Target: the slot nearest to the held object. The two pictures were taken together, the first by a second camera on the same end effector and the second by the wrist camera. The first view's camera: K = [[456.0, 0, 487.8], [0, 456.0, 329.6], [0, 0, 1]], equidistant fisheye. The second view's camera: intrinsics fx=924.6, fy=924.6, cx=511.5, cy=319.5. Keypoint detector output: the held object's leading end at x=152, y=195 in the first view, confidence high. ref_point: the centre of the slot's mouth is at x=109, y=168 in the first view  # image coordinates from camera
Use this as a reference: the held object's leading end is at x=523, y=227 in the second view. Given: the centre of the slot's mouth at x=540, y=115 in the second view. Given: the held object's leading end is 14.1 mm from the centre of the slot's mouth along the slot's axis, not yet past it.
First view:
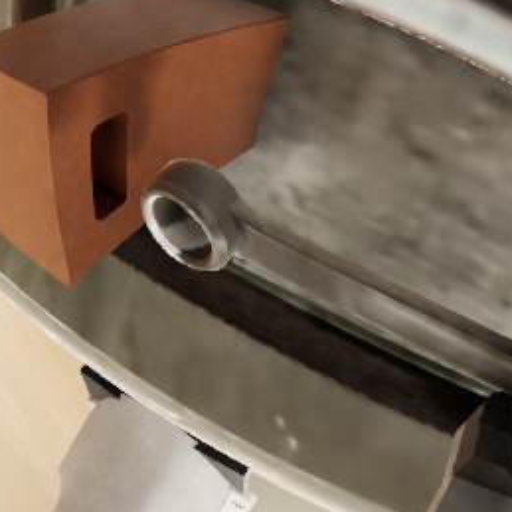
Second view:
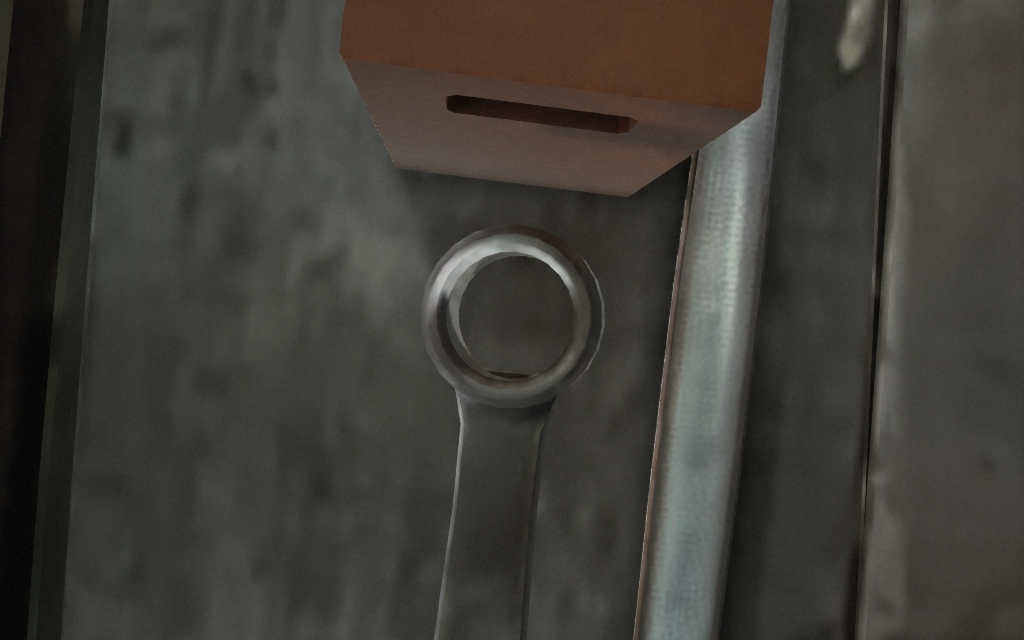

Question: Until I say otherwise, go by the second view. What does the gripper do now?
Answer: Roll the held object 12° clockwise, as seen from its rear end. Then push it straight in.
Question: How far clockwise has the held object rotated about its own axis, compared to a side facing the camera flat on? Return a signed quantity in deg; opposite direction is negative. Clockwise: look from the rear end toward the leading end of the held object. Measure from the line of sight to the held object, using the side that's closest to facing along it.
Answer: -9
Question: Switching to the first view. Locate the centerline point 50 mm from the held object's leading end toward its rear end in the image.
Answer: x=367, y=306
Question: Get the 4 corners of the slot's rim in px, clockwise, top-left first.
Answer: x=90, y=128, x=128, y=109, x=127, y=201, x=95, y=225
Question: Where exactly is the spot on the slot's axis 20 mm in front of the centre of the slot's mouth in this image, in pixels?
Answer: x=173, y=204
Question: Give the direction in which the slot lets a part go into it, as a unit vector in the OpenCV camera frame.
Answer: [-0.87, -0.45, -0.19]
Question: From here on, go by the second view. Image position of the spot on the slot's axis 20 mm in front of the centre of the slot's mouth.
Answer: x=521, y=275
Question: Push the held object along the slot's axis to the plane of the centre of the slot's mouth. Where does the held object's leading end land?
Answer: x=536, y=114
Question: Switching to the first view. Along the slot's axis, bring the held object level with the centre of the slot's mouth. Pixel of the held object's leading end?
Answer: x=109, y=170
